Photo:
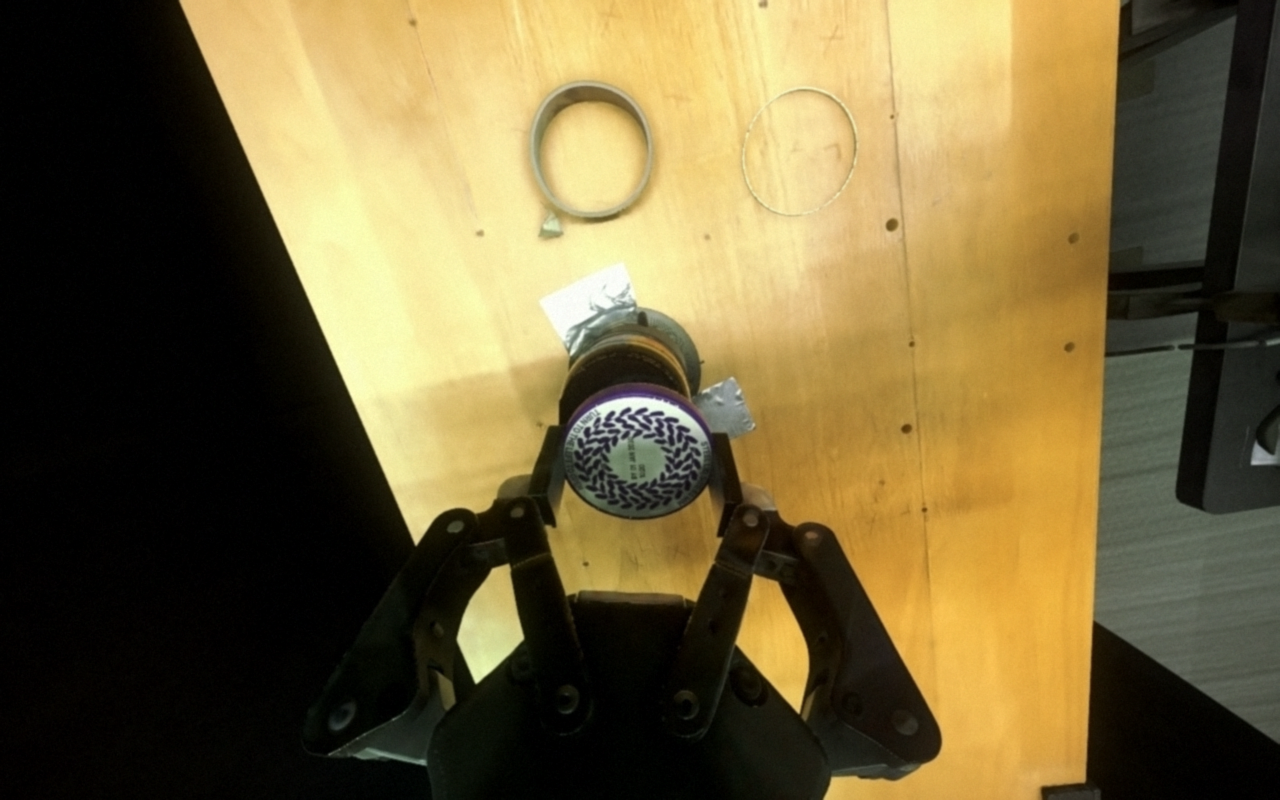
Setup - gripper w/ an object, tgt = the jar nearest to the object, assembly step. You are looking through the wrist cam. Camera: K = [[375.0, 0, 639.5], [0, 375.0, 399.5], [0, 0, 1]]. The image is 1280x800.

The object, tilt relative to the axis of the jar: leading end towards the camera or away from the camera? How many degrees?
13° towards
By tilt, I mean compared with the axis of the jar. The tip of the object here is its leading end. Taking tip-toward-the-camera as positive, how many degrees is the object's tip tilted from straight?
13 degrees
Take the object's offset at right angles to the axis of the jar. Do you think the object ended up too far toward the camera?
No
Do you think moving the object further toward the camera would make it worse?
No
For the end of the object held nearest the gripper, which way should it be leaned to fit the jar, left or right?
left
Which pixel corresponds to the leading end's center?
x=637, y=449
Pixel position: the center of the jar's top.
x=621, y=422
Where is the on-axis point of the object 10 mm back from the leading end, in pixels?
x=637, y=462
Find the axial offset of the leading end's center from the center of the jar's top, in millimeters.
7.7
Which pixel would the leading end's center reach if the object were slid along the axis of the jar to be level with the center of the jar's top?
x=638, y=443
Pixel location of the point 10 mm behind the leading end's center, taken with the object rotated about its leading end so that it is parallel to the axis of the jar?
x=637, y=458
